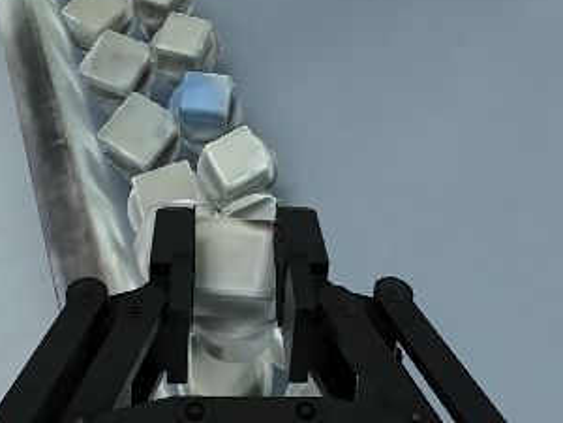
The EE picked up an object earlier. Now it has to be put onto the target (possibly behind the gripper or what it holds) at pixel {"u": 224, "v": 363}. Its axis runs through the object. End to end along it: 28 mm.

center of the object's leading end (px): (234, 325)
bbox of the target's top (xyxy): [187, 323, 263, 407]
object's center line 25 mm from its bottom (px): (233, 262)
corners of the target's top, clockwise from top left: (187, 332), (253, 323), (263, 397), (193, 407)
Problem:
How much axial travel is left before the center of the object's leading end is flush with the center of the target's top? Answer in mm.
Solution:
Unclear when looking along the axis: probably 24 to 47 mm. A look from the side would help.
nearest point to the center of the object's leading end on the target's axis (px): (222, 333)
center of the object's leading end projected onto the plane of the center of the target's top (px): (235, 355)
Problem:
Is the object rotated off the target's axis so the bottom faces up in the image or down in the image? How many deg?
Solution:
down, 15°
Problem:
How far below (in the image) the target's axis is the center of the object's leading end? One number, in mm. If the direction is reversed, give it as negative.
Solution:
-2.0
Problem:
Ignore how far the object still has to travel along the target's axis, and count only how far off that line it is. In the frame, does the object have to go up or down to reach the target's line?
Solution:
It has to go down in the frame.
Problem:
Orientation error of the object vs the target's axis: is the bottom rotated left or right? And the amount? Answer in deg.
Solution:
0°
